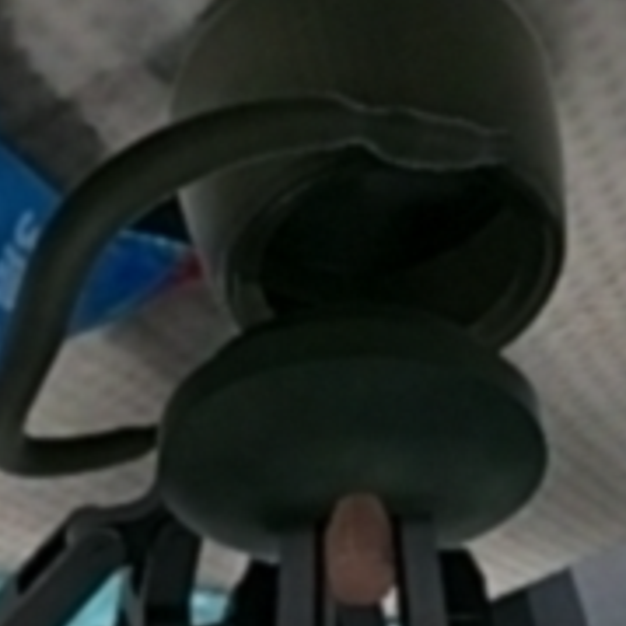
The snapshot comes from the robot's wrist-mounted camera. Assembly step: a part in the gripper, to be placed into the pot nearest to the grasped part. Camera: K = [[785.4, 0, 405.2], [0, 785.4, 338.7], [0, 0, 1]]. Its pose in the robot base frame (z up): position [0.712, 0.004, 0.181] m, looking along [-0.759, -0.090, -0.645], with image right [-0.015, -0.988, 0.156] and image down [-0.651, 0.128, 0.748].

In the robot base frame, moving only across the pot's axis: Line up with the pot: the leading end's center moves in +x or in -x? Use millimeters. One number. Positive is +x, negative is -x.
-6

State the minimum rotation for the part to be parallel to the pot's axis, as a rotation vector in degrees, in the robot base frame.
[5, -1, 0]

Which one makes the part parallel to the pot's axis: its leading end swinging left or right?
Left

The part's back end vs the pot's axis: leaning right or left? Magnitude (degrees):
Left, 5°

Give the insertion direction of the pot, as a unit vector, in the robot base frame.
[0.00, 0.00, -1.00]

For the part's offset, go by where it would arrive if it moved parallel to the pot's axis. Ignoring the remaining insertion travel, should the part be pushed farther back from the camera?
Yes.

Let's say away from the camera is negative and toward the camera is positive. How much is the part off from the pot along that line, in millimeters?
+7 mm

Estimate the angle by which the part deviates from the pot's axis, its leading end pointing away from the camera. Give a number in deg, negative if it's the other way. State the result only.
1

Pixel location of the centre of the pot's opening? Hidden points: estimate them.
(397, 290)

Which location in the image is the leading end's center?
(353, 410)

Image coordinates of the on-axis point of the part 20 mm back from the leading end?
(357, 508)

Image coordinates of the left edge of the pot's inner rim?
(238, 317)

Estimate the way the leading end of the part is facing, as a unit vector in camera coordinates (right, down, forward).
[-0.08, -0.75, 0.66]

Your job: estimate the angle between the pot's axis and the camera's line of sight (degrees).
46°

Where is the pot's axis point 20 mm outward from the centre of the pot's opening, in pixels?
(412, 360)

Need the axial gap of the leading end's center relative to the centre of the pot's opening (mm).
35 mm

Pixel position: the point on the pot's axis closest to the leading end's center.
(424, 419)

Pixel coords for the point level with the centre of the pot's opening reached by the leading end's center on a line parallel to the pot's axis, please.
(334, 277)
